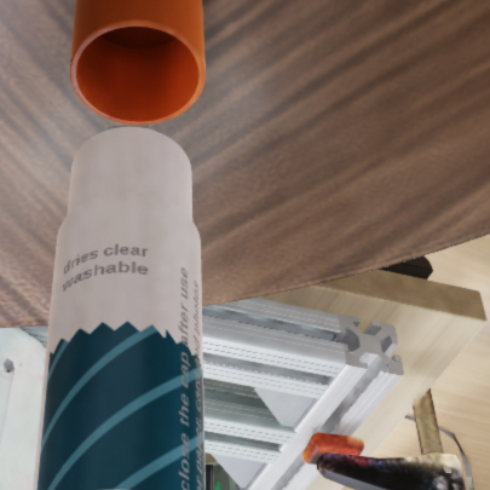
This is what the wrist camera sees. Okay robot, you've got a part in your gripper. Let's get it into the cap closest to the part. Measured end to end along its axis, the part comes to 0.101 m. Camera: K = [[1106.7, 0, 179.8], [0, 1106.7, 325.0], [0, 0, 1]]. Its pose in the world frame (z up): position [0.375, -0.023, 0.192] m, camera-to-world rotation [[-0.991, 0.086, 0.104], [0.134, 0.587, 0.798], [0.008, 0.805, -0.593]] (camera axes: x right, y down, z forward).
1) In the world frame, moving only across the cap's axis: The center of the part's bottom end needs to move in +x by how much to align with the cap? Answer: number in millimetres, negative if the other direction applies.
-2.8
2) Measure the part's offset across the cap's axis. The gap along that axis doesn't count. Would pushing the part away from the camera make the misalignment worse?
Yes
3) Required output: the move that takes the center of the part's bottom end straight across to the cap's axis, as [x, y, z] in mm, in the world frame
[-2.8, -11.3, 0.0]
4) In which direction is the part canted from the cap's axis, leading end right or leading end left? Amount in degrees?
1° right
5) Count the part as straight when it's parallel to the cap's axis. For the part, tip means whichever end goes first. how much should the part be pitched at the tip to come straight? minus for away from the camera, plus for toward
+4°
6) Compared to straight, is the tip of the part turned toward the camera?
No
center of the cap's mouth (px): [137, 75]
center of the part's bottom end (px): [132, 160]
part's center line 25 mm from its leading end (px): [128, 251]
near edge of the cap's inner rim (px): [139, 25]
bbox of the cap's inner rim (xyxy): [76, 26, 199, 121]
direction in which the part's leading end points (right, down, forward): [0.00, -0.77, 0.64]
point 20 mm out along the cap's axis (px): [136, 149]
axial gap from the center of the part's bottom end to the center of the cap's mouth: 11.2 mm
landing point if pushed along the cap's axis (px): [133, 120]
